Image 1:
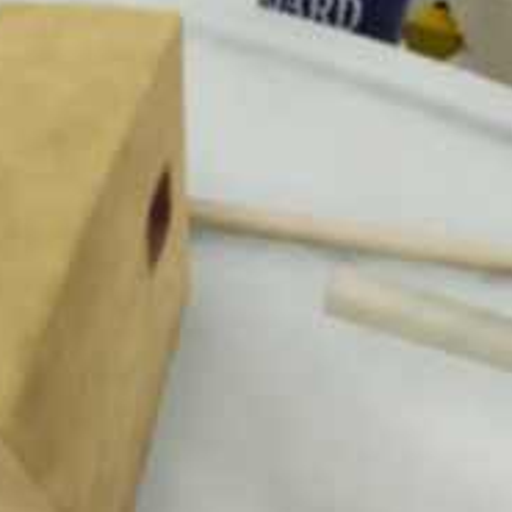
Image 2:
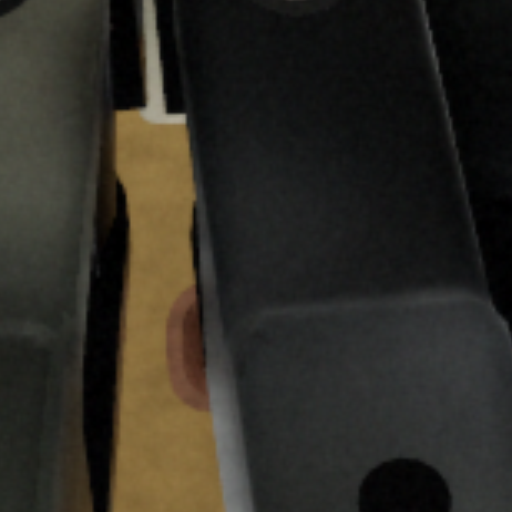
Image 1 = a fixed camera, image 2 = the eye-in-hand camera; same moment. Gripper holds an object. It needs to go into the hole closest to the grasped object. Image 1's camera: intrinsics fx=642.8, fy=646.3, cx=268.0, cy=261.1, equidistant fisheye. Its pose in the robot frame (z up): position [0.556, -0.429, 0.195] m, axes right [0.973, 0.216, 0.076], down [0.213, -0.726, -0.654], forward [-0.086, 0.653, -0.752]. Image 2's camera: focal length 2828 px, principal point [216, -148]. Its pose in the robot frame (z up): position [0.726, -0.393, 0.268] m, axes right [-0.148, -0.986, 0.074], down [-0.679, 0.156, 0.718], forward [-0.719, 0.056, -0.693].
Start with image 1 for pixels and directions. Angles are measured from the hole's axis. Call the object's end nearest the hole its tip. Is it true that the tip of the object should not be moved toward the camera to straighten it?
No
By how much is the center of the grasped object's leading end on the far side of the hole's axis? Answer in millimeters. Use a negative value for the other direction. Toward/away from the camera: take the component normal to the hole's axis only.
5.6
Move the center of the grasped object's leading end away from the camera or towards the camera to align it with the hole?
Towards
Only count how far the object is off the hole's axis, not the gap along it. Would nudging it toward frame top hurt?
No
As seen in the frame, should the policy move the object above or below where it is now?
Above
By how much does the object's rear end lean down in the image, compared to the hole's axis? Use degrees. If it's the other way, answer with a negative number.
9
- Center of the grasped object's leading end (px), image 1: [329, 287]
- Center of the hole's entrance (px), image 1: [159, 218]
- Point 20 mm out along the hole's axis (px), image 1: [320, 243]
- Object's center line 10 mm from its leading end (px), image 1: [402, 311]
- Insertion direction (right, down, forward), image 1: [-0.99, -0.15, 0.03]
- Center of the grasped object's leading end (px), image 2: [175, 94]
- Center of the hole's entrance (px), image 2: [244, 337]
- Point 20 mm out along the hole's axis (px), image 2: [186, 193]
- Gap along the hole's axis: 22.3 mm
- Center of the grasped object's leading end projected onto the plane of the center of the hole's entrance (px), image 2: [239, 258]
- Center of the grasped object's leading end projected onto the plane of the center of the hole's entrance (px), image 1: [162, 261]
